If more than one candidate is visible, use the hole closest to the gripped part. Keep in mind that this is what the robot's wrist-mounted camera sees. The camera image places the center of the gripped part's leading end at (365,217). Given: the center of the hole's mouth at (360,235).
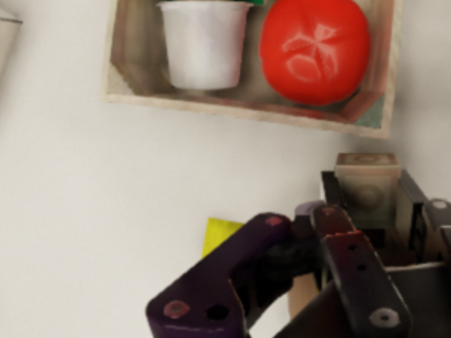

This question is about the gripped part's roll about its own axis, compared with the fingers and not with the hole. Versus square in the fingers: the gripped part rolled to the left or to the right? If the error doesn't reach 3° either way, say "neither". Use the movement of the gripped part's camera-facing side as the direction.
Left
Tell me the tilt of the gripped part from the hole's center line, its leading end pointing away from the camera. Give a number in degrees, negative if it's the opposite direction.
+1
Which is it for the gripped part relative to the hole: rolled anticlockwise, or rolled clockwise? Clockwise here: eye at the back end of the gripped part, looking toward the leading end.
Clockwise
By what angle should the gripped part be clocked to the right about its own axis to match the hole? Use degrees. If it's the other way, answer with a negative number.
+7
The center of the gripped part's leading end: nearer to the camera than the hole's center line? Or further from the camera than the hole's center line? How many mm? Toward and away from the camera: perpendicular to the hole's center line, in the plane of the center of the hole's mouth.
Further, 8.0 mm
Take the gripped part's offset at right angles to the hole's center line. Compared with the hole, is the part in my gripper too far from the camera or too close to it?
It's too far from the camera.
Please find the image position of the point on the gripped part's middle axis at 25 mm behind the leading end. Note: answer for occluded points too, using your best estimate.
(366,167)
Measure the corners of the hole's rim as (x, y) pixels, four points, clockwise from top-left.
(327,225), (385,223), (397,247), (329,250)
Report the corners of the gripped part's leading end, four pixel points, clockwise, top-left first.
(337,206), (392,207), (398,229), (334,228)
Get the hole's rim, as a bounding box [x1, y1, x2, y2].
[327, 223, 397, 250]
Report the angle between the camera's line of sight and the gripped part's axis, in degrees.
69°
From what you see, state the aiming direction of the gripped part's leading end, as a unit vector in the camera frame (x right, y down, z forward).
[0.04, 0.98, 0.19]
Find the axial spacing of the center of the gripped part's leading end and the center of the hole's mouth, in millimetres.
6.4 mm
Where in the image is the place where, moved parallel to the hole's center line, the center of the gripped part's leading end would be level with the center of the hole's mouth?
(365,229)
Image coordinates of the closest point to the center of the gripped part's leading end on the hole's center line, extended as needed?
(360,223)
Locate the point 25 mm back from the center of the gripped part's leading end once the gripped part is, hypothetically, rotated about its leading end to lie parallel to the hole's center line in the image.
(366,167)
